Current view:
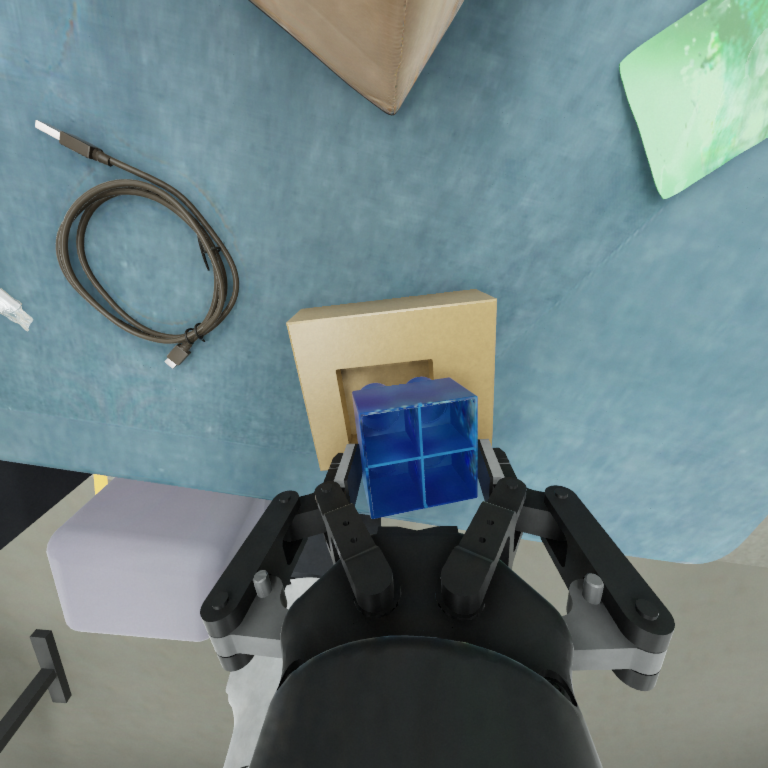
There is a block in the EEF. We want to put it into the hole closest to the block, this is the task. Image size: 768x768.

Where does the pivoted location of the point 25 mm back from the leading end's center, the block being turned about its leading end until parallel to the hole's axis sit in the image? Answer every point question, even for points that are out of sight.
(401, 437)
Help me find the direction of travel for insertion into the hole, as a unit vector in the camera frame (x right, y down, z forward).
[-0.03, -0.40, 0.92]
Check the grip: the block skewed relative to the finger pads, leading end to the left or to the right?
Left
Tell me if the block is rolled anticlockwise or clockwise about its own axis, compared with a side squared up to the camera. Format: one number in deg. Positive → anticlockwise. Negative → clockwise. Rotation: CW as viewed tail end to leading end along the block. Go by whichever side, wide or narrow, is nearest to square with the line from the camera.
-24
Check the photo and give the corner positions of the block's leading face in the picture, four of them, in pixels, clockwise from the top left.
(353, 385), (435, 373), (438, 447), (362, 460)
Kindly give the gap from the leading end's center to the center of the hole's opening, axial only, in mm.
6.7 mm
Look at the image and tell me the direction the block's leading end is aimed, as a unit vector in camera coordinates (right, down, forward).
[-0.18, -0.28, 0.94]
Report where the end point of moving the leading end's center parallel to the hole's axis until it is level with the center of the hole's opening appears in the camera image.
(397, 413)
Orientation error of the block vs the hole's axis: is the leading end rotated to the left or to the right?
Left
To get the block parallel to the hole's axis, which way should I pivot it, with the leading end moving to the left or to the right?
Right
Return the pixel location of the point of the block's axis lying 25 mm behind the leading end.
(407, 432)
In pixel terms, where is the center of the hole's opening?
(388, 407)
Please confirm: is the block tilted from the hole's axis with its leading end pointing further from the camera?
Yes
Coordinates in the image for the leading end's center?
(398, 418)
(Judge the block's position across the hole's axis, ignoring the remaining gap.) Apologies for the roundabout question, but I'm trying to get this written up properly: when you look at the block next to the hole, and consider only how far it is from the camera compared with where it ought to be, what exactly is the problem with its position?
It's too far from the camera
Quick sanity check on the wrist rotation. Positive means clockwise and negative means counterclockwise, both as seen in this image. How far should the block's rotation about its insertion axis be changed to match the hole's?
-2°
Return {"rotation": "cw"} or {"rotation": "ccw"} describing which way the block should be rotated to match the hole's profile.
{"rotation": "ccw"}
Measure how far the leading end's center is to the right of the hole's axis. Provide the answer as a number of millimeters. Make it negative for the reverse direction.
5.9
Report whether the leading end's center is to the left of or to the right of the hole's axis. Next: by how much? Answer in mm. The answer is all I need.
Right, 5.9 mm
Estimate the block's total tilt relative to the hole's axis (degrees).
12 degrees
